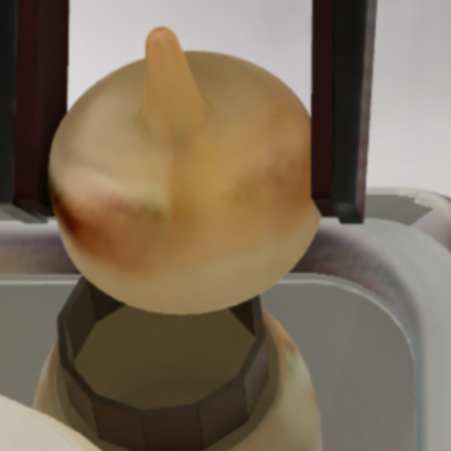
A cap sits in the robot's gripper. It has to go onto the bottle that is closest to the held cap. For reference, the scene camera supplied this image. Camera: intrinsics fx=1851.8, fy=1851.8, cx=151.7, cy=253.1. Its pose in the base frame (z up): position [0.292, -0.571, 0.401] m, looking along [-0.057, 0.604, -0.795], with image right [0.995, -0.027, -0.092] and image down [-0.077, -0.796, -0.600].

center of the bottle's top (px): [160, 327]
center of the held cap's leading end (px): [190, 206]
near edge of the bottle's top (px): [171, 415]
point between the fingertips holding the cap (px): [181, 207]
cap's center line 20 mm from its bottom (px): [176, 127]
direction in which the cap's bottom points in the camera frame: [0.12, 0.57, 0.81]
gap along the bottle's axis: 0.0322 m
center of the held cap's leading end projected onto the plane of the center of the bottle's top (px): [204, 321]
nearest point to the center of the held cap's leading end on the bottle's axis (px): [142, 212]
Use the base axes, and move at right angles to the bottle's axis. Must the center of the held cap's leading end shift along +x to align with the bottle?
no
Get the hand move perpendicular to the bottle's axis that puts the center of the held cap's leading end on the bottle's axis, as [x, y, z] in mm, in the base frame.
[-7.7, -0.5, 0.0]
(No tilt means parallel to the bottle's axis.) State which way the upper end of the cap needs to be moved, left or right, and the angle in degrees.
Right, 2 degrees
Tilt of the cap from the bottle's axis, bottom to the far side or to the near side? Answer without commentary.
far side
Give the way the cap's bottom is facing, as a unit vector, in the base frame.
[0.03, 0.04, -1.00]
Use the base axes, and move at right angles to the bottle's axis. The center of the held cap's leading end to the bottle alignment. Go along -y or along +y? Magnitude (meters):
0.0005 m -y
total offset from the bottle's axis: 0.0077 m
